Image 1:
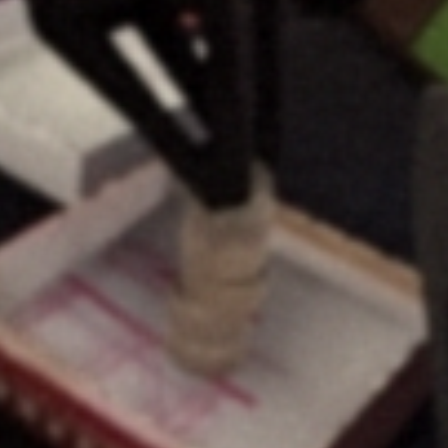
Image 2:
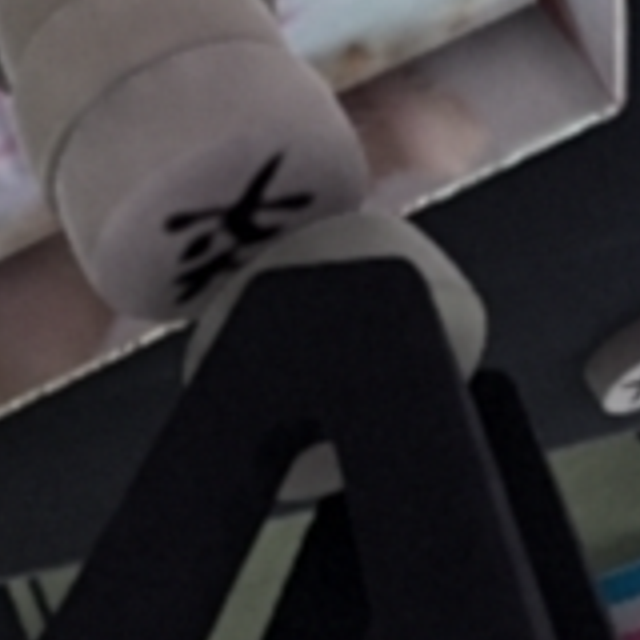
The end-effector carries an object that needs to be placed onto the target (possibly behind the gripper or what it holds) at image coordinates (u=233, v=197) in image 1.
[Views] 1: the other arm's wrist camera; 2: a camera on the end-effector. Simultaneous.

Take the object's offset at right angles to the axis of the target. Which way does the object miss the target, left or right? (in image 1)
left
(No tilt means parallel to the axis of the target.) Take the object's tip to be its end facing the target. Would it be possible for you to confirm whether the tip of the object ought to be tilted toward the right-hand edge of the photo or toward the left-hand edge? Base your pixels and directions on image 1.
It ought to be tilted toward the right-hand edge.
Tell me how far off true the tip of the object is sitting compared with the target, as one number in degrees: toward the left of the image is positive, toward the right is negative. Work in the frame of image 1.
10.9°
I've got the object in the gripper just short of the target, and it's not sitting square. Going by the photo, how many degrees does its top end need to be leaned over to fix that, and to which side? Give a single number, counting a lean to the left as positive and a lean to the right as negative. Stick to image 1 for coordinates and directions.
10.9°
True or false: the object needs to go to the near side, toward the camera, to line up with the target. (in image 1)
False
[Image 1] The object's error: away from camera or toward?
Toward the camera.
